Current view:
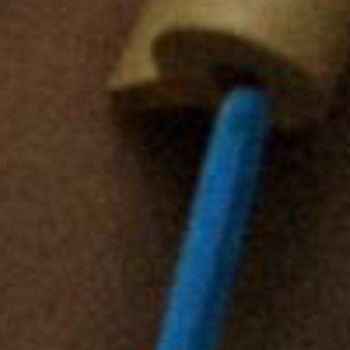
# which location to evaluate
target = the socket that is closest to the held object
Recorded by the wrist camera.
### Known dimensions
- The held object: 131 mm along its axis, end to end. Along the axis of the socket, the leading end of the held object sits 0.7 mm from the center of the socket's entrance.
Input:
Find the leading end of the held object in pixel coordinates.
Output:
(249, 94)

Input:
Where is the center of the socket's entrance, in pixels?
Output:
(236, 80)

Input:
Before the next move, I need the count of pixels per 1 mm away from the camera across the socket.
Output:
3.9

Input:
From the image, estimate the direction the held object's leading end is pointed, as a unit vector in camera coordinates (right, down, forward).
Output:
[0.25, -0.78, 0.57]

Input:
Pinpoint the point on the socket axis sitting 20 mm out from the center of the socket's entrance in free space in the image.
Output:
(172, 237)

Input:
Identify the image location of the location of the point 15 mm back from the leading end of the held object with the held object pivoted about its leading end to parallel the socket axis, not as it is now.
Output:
(202, 210)

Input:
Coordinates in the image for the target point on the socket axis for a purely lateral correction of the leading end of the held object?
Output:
(234, 86)

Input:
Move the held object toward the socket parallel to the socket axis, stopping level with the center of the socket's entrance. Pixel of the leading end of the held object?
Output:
(251, 88)

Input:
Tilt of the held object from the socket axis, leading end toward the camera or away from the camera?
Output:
away

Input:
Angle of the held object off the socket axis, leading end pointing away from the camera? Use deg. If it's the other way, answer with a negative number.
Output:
+6

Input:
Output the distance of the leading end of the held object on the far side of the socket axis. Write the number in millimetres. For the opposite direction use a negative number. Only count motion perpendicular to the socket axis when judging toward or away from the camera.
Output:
+0.4

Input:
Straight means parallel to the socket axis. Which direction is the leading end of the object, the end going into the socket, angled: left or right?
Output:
left

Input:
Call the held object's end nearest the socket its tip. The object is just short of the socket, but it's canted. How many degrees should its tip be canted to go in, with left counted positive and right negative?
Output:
-7°

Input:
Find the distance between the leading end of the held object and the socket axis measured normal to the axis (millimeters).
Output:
1.9 mm
